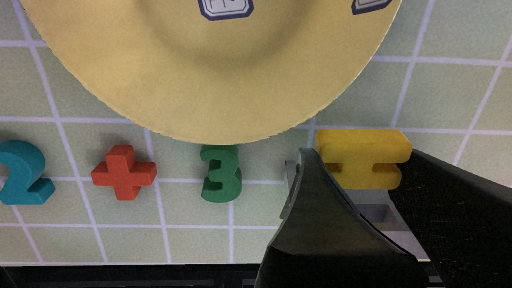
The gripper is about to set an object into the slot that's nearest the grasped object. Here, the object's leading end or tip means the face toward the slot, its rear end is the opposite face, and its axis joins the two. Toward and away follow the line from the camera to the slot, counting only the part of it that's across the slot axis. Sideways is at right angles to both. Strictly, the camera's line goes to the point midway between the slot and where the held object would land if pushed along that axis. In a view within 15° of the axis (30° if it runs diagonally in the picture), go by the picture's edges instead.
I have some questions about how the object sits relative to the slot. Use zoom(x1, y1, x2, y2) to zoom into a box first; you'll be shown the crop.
zoom(250, 50, 460, 260)
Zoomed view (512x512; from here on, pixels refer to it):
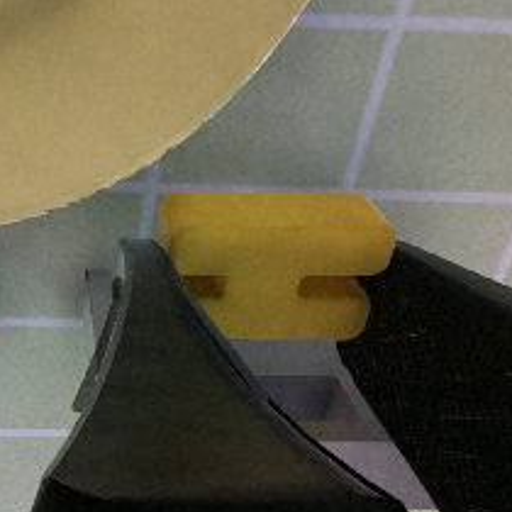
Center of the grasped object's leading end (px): (248, 319)
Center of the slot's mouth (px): (254, 396)
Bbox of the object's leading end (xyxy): [146, 298, 358, 342]
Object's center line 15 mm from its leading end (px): (265, 248)
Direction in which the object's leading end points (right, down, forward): [0.01, 0.84, 0.55]
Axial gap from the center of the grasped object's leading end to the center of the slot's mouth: 18.6 mm
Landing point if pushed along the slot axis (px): (233, 400)
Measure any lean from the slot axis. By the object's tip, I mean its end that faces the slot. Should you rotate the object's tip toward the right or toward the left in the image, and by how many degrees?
Toward the right, 3°
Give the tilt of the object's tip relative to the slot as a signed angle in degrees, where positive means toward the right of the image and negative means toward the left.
-3°
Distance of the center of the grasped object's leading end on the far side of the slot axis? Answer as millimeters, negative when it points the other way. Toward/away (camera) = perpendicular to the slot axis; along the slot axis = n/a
-2.6
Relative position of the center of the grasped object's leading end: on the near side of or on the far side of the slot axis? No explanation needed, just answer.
Near side
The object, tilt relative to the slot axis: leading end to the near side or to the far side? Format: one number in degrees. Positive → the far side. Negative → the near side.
+4
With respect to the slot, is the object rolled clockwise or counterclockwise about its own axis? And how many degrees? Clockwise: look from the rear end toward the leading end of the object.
0°
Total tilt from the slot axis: 5°
